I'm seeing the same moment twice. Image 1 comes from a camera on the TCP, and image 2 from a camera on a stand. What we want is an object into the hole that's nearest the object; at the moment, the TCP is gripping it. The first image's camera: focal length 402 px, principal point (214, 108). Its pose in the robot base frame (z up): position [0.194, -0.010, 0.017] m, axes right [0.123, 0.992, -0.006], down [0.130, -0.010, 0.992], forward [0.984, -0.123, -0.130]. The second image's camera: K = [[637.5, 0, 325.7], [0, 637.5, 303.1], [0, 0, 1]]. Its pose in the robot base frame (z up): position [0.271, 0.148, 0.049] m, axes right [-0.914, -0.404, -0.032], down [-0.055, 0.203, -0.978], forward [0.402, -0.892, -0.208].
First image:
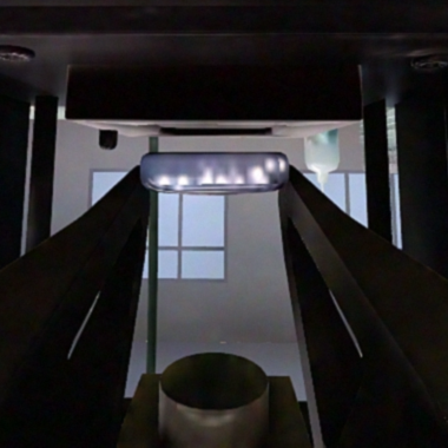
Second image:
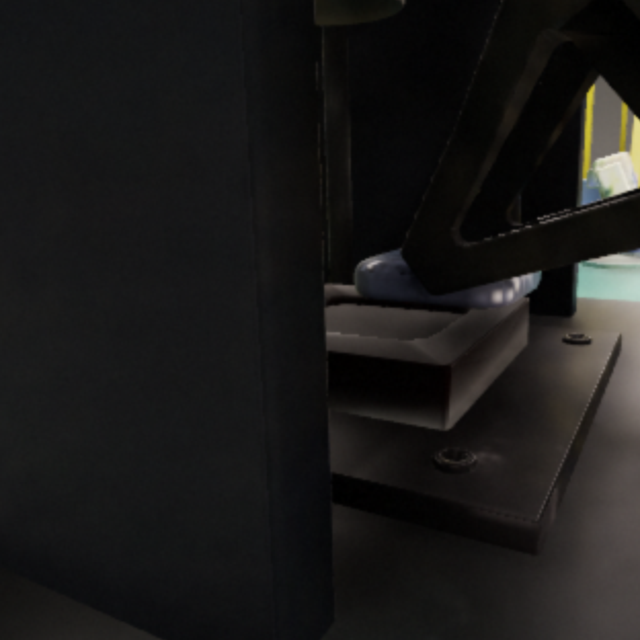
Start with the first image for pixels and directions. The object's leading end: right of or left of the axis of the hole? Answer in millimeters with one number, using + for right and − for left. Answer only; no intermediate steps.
-0.7
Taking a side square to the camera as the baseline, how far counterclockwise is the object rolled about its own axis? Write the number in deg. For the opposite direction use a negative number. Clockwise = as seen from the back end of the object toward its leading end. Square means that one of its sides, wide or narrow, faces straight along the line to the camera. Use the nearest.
-2
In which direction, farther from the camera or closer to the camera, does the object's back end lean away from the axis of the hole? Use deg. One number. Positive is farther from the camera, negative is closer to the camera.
0
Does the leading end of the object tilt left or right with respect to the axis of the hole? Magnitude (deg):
Left, 1 degree
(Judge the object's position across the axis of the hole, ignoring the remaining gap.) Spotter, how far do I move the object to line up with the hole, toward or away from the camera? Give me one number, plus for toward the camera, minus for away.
-23.6 mm
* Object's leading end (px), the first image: (213, 153)
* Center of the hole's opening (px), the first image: (215, 130)
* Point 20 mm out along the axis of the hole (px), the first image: (215, 187)
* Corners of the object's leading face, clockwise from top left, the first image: (136, 151), (294, 151), (265, 154), (156, 154)
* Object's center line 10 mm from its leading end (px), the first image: (213, 187)
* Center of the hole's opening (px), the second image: (370, 313)
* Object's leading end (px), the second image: (447, 291)
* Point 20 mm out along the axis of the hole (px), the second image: (369, 247)
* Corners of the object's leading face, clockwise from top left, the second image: (343, 298), (405, 275), (546, 284), (504, 313)
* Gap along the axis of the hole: 8.4 mm
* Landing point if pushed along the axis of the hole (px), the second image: (446, 320)
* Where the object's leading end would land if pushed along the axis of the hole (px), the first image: (213, 125)
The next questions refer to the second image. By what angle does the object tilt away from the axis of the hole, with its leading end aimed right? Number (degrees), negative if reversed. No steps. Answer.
0
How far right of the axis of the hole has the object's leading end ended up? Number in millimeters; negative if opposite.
21.9
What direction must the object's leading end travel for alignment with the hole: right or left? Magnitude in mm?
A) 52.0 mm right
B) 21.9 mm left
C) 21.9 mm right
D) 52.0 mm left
B
